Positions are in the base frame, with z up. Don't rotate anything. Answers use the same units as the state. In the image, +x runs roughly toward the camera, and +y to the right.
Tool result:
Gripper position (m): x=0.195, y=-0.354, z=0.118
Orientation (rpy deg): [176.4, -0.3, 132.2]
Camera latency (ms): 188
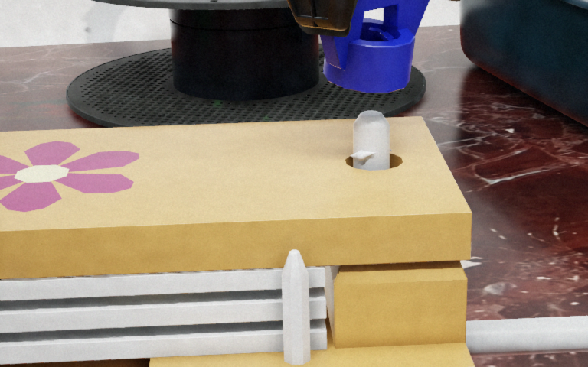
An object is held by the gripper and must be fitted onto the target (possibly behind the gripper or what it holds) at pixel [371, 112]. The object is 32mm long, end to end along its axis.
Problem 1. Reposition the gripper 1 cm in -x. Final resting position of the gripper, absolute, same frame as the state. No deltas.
x=0.185, y=-0.354, z=0.118

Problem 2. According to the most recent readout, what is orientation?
[176.4, -0.3, 132.2]

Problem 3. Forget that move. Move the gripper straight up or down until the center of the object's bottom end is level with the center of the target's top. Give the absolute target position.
x=0.195, y=-0.354, z=0.109
